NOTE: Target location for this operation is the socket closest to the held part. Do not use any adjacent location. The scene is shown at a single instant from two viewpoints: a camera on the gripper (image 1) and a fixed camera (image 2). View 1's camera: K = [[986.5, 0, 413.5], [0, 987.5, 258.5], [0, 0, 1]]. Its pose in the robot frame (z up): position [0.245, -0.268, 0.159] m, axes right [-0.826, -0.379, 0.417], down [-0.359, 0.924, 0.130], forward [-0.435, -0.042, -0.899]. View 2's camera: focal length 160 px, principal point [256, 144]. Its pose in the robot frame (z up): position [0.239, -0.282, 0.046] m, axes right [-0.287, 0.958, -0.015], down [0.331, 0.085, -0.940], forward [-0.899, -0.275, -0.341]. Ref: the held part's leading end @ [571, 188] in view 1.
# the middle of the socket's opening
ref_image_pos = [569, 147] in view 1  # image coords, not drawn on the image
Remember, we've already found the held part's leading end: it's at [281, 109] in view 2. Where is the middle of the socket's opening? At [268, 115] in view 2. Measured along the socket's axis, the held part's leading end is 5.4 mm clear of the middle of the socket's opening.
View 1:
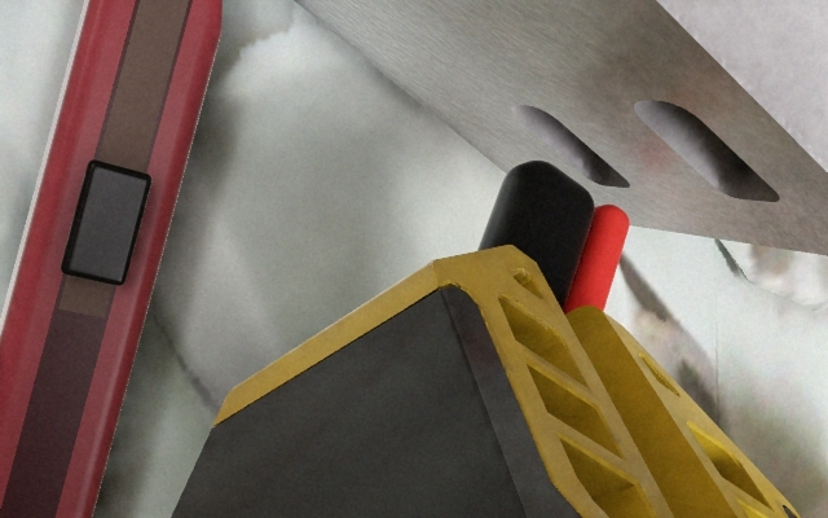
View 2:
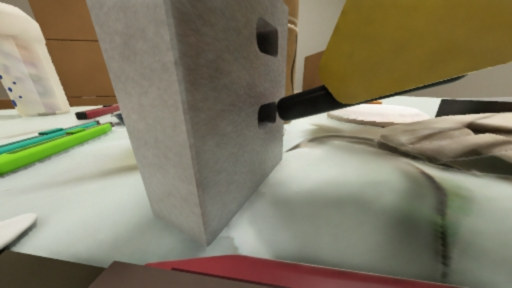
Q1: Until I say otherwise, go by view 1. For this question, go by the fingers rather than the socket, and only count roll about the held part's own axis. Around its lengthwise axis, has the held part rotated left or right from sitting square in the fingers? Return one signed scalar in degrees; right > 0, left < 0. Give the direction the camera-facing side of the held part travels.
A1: -5
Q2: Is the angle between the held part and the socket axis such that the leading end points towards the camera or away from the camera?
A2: away
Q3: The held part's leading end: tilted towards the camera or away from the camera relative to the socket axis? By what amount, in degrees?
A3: 13 degrees away
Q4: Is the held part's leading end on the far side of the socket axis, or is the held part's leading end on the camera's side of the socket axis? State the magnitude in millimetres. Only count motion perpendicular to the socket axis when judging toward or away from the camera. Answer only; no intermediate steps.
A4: 0.9 mm to the camera's side
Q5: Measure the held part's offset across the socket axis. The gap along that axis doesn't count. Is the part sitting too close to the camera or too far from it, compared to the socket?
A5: Too close
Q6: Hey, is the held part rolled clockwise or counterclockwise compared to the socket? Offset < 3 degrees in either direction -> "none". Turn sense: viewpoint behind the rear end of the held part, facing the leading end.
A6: none
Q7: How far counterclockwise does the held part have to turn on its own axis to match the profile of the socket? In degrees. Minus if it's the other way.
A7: 0
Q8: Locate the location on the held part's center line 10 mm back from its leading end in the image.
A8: [552, 246]
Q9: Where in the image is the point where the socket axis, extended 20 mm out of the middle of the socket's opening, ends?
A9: [498, 258]
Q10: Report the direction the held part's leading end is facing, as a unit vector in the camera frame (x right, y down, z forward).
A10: [0.34, -0.87, 0.36]
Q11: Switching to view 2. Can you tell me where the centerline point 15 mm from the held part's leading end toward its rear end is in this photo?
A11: [316, 100]
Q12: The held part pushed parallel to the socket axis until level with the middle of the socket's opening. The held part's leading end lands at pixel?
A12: [270, 109]
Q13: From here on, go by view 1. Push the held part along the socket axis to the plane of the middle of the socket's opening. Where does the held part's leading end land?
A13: [590, 158]
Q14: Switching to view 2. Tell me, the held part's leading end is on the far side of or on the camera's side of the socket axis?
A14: far side
